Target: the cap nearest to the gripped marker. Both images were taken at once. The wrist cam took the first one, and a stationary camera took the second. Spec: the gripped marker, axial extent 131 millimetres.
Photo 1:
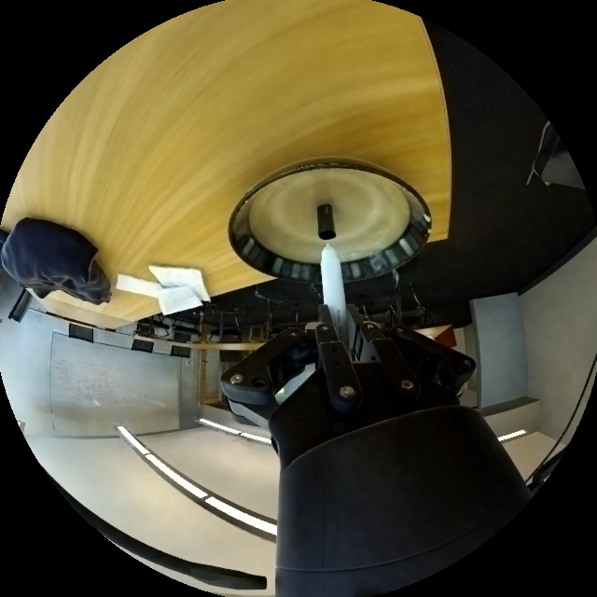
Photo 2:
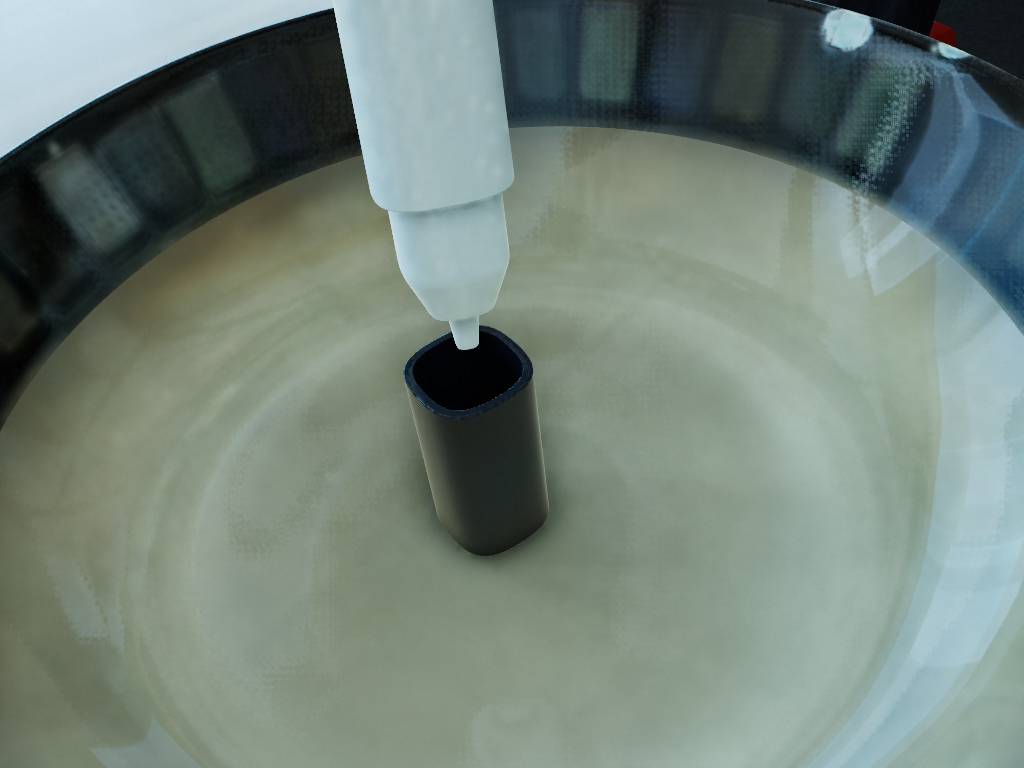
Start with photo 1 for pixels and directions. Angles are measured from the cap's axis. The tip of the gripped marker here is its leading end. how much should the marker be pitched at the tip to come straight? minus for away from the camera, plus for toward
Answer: +12°
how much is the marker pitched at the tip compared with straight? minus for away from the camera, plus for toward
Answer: -12°
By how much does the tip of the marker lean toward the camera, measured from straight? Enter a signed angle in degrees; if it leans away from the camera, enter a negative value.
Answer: -12°
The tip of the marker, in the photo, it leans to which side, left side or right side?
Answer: left
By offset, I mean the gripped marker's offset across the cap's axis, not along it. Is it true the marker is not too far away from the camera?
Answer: No
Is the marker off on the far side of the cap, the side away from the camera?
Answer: Yes
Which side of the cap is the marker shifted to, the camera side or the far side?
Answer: The far side, 4.2 mm.
